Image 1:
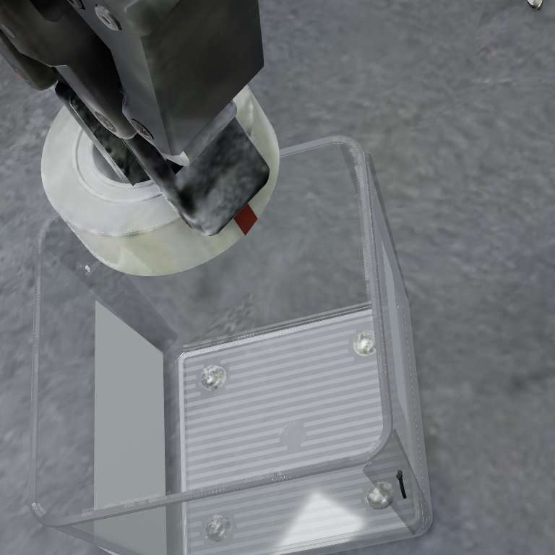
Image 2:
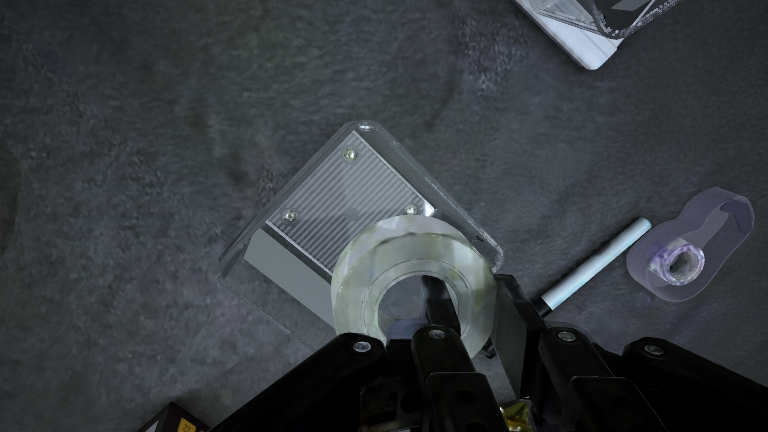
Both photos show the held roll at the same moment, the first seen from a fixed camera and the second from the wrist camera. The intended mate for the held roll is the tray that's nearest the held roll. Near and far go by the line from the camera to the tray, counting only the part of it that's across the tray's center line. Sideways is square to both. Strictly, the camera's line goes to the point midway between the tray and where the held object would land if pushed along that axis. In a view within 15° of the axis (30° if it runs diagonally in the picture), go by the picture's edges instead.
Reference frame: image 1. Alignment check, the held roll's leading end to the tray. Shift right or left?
Left
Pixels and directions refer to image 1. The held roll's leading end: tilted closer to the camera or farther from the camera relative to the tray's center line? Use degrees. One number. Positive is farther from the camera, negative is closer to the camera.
-1
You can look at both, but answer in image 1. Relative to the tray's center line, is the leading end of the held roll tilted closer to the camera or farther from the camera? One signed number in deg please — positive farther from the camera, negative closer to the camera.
-1
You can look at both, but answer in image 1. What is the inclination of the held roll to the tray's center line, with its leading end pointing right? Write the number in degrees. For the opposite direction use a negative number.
-1
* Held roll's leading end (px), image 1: (177, 182)
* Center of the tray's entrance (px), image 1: (198, 324)
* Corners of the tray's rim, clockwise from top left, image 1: (43, 219), (353, 136), (383, 448), (35, 522)
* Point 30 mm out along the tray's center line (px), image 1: (152, 269)
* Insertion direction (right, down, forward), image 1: [0.35, 0.48, 0.80]
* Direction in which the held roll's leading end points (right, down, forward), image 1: [0.34, 0.50, 0.79]
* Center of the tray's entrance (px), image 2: (366, 265)
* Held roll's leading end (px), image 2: (407, 286)
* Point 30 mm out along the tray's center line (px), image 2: (375, 296)
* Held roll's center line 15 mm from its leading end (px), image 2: (416, 306)
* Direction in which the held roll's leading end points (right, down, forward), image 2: [-0.15, -0.31, 0.94]
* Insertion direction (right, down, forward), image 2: [-0.16, -0.33, 0.93]
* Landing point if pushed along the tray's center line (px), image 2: (383, 231)
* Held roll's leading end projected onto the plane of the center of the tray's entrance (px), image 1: (258, 290)
